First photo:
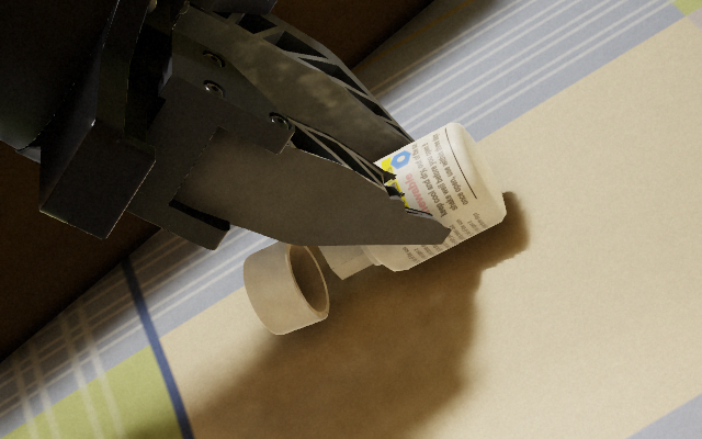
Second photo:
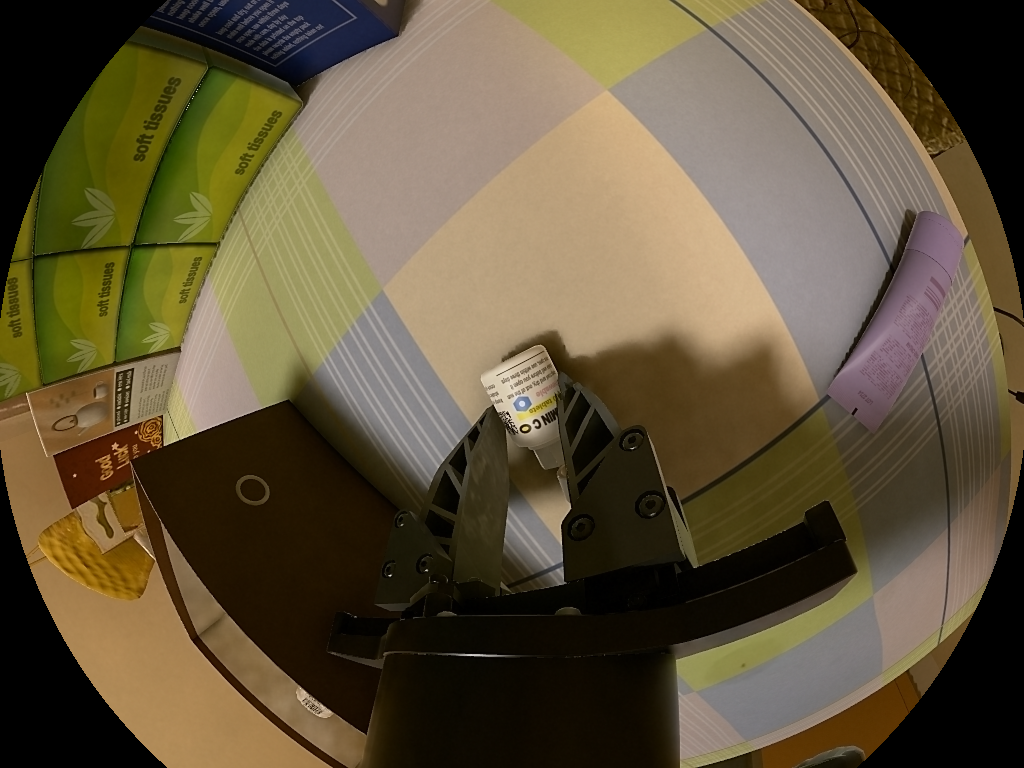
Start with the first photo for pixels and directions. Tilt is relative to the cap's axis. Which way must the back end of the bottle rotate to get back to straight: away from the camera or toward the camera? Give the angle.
Toward the camera, 6°

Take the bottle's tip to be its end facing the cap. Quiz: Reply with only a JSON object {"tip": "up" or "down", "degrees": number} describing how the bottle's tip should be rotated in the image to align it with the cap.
{"tip": "up", "degrees": 5}

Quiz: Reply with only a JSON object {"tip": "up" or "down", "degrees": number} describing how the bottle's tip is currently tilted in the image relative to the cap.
{"tip": "down", "degrees": 5}

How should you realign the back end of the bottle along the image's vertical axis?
Tilt it down

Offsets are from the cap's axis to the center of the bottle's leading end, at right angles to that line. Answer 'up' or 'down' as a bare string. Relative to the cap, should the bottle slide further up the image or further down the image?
down

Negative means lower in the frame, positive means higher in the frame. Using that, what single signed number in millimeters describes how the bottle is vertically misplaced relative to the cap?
+4.8 mm

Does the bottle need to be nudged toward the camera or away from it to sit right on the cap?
Toward it
